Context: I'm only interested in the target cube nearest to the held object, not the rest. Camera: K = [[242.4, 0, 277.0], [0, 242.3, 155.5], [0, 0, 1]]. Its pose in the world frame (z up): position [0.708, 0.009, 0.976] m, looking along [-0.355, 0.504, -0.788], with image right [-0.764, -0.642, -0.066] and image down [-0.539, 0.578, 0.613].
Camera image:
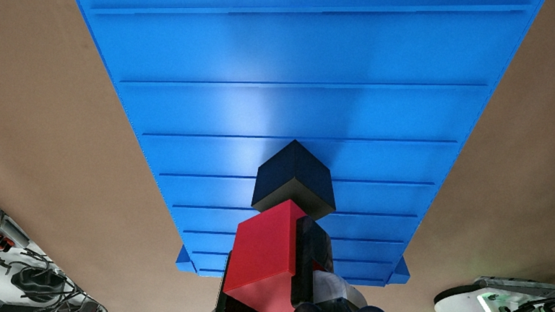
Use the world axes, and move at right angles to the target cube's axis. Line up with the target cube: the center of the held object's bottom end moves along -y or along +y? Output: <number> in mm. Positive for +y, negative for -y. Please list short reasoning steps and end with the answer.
Move right ≈ 4.9 mm, along [-0.76, -0.65, 0.00]
Move to the far side ≈ -2.5 mm, along [-0.65, 0.76, 0.00]
y: 4.9 × -0.65 + -2.5 × 0.76 = -5.1 mm
Answer: -5.1

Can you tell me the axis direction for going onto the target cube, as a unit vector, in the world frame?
[0.00, 0.00, -1.00]

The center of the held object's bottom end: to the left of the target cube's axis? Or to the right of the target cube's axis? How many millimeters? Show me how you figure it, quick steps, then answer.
Leading end at [283, 229], target cube at [293, 208]
Gap along the axis ≈ 12.7 mm
Pushed straight on, it lands at [284, 210]
Its miss has a component of 8.4 px left
Scale that way ≈ 1.73 px/mm
Offset = 8.4 / 1.73 = 4.9 mm
Answer: Left, 4.9 mm

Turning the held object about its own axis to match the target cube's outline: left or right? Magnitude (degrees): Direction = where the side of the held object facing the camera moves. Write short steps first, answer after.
Across its leading end, its midline runs from [259, 239] to [310, 217]
Matched to the target cube, that would run from [261, 241] to [308, 215]
So it's rolled about 7° right
Answer: Left, 7°

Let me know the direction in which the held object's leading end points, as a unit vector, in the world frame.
[0.00, 0.01, -1.00]

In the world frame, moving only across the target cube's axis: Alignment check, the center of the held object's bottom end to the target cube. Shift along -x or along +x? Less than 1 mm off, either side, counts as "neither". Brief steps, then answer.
Move right ≈ 4.9 mm, along [-0.76, -0.65, 0.00]
Move to the far side ≈ -2.5 mm, along [-0.65, 0.76, 0.00]
x: 4.9 × -0.76 + -2.5 × -0.65 = -2.1 mm
Answer: -x

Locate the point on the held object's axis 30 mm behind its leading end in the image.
[280, 286]

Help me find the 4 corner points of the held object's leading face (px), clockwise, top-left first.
[237, 223], [290, 198], [328, 234], [278, 253]

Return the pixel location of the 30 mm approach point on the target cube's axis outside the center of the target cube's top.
[292, 257]

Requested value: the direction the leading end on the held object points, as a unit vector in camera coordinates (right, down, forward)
[0.06, -0.61, 0.79]

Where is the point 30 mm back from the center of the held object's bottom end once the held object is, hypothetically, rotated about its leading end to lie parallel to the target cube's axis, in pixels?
[280, 286]

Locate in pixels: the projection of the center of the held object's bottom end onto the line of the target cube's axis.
[292, 227]
